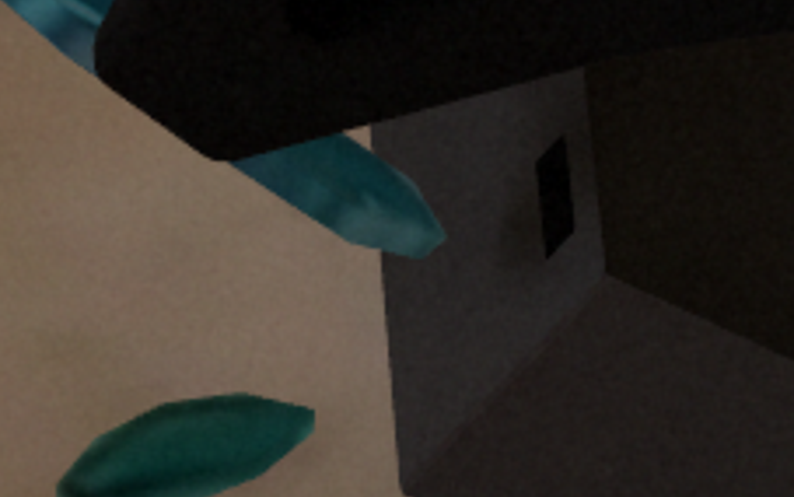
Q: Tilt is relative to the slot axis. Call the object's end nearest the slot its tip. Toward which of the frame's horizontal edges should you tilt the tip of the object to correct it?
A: Toward the top edge
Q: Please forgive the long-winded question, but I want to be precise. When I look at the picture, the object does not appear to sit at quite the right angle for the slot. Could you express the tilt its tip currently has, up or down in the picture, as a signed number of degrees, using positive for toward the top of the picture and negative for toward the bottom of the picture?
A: -7°
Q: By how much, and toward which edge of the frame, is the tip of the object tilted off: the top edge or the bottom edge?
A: 7° toward the bottom edge
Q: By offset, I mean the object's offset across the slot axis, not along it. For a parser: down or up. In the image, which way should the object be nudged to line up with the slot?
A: up
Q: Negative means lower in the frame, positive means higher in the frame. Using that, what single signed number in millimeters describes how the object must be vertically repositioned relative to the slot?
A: +7 mm
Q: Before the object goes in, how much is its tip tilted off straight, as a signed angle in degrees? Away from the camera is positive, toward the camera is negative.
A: +5°
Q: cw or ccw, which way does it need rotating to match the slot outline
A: cw
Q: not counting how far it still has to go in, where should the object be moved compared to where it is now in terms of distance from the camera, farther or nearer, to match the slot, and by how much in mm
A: nearer, 3 mm
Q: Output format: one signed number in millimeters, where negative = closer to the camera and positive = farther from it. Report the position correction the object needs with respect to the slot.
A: -3
